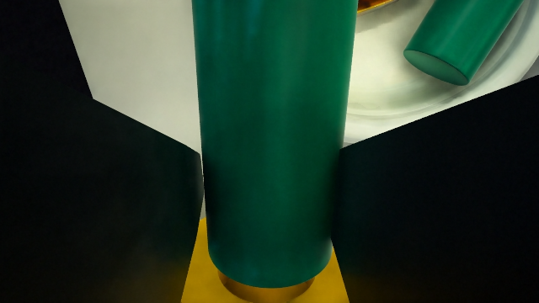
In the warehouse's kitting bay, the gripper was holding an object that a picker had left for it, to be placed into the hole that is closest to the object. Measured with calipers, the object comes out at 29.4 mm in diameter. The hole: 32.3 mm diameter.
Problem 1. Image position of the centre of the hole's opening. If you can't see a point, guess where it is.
(266, 263)

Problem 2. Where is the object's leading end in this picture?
(270, 243)

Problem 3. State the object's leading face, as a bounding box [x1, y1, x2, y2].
[208, 210, 332, 289]

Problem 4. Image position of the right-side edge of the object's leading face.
(331, 245)

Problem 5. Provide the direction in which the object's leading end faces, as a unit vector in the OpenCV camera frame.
[-0.01, 0.92, 0.39]

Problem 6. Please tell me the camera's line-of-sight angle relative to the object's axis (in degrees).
52

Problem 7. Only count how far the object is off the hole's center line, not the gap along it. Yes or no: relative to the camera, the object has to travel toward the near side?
No

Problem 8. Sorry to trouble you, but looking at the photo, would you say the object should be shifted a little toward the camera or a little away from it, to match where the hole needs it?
away

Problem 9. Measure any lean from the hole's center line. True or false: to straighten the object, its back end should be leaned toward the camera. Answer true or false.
true
